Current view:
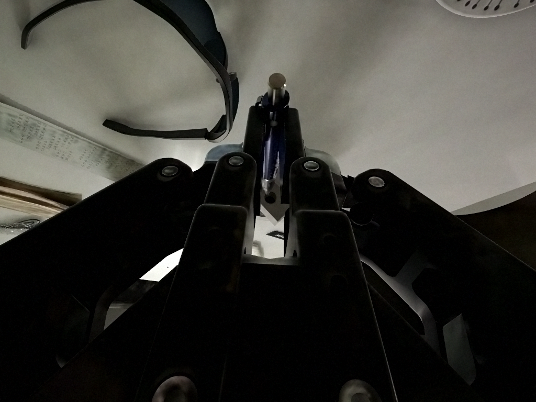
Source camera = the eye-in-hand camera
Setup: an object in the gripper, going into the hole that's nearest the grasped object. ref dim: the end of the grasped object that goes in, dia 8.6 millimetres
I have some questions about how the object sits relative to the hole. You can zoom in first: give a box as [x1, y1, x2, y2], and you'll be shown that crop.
[220, 150, 320, 250]
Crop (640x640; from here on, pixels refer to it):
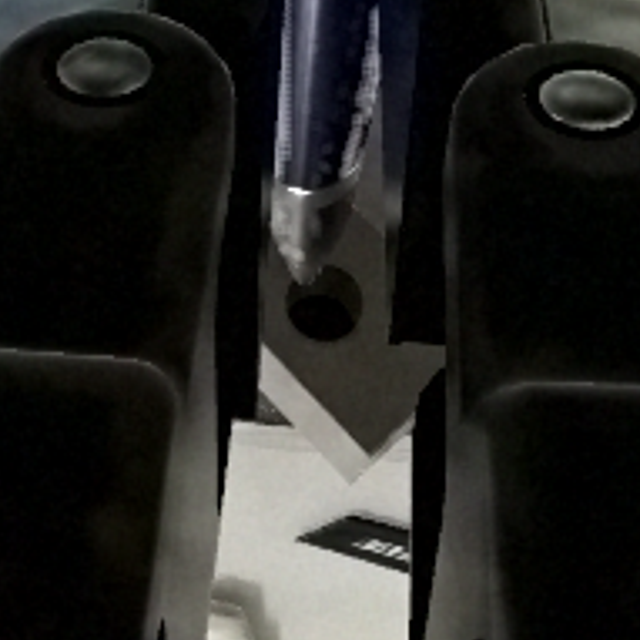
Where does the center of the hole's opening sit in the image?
(324, 302)
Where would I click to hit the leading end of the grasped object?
(302, 278)
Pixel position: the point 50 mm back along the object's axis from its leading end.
(312, 154)
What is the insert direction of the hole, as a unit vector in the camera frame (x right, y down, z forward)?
[-0.04, 0.18, 0.98]
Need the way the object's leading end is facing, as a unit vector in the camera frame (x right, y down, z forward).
[-0.03, 0.24, 0.97]
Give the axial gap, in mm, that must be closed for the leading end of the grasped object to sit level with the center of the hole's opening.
Hard to tell from nearly end-on: about 9 to 35 mm. A side view would help.
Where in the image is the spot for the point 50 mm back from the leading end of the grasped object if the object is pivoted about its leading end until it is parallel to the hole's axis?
(317, 181)
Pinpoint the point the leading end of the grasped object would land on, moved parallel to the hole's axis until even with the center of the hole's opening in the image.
(299, 300)
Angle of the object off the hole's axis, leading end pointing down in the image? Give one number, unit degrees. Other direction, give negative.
3
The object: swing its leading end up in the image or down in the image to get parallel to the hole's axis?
Up
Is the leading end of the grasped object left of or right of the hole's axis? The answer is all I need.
Left
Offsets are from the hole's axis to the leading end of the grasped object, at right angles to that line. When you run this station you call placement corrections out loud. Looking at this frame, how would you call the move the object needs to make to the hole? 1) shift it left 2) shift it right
2
